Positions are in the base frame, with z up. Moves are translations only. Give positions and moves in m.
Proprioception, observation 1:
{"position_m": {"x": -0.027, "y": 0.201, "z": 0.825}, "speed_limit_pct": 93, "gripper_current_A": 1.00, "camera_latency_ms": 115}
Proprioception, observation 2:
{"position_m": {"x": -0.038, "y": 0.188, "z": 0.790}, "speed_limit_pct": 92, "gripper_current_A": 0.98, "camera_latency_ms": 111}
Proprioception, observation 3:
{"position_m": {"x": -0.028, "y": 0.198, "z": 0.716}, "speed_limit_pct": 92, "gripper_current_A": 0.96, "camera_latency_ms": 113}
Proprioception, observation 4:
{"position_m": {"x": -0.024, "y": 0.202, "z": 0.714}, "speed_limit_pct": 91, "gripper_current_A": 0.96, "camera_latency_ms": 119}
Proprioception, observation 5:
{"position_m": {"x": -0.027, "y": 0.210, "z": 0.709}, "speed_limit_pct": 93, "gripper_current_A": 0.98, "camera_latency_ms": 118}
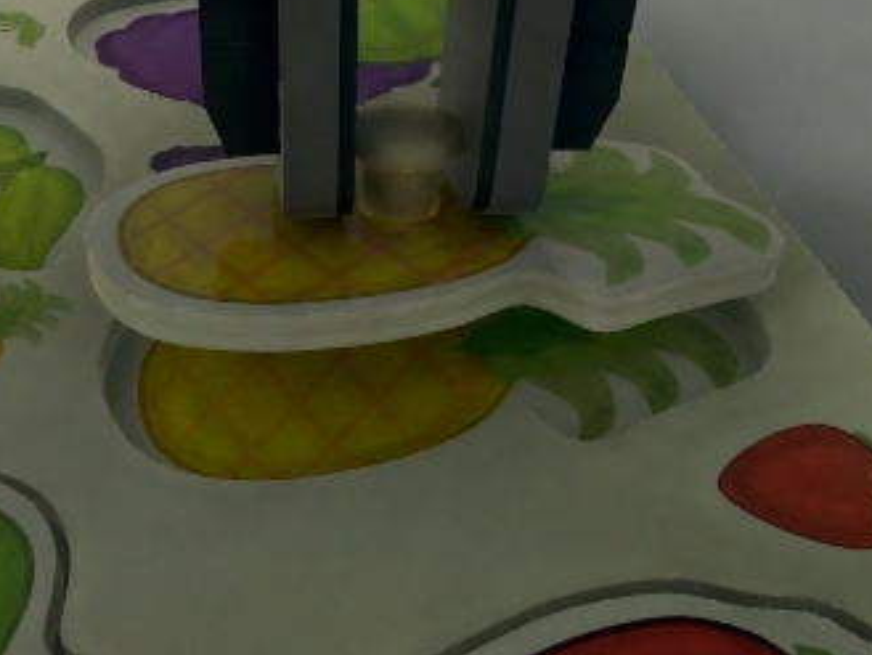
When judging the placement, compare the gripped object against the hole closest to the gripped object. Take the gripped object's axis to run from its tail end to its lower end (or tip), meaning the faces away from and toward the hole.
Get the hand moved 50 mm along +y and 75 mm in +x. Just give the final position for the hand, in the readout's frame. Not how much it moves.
{"x": 0.048, "y": 0.260, "z": 0.709}
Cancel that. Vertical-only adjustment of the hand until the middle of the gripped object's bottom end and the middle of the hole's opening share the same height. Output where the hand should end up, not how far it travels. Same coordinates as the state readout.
{"x": -0.027, "y": 0.210, "z": 0.699}
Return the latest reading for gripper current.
0.98 A
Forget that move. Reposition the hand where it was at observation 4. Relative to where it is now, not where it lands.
{"x": 0.003, "y": -0.008, "z": 0.005}
